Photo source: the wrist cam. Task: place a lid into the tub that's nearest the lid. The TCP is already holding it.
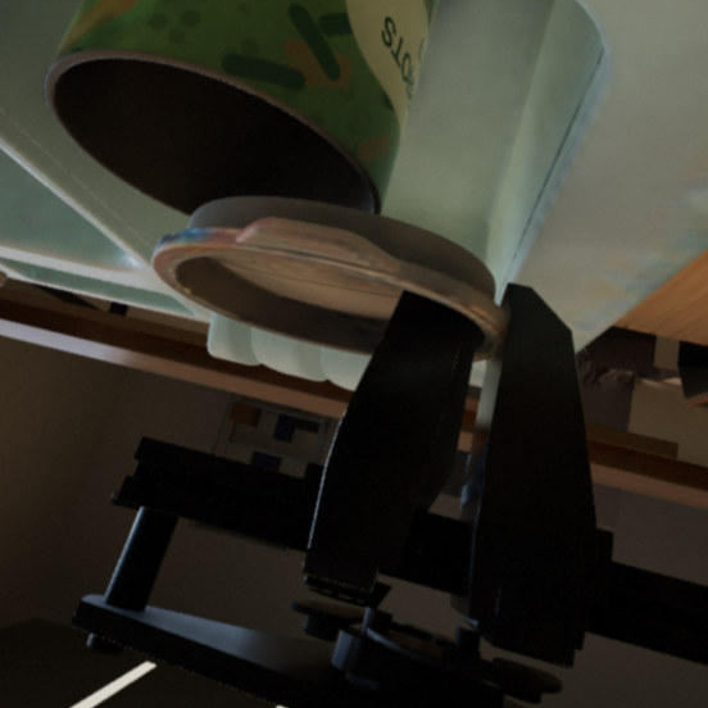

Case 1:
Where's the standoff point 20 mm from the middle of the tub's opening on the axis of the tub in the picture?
(187, 269)
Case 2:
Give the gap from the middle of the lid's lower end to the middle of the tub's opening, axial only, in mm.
11.4 mm
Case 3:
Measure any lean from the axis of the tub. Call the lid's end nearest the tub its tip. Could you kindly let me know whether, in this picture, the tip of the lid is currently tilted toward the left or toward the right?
The tip is tilted toward the left.
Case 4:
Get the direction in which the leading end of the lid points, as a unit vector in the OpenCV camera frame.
[0.21, -0.94, 0.26]
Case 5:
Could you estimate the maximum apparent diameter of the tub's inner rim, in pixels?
341 px
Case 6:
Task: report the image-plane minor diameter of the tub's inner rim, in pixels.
136 px
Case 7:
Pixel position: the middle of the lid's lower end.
(343, 267)
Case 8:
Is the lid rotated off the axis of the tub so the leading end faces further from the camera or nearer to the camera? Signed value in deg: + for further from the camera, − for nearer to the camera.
0
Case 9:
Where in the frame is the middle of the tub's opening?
(222, 173)
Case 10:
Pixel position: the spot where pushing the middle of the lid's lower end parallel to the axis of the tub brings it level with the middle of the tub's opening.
(358, 213)
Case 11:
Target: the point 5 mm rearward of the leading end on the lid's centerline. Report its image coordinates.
(337, 291)
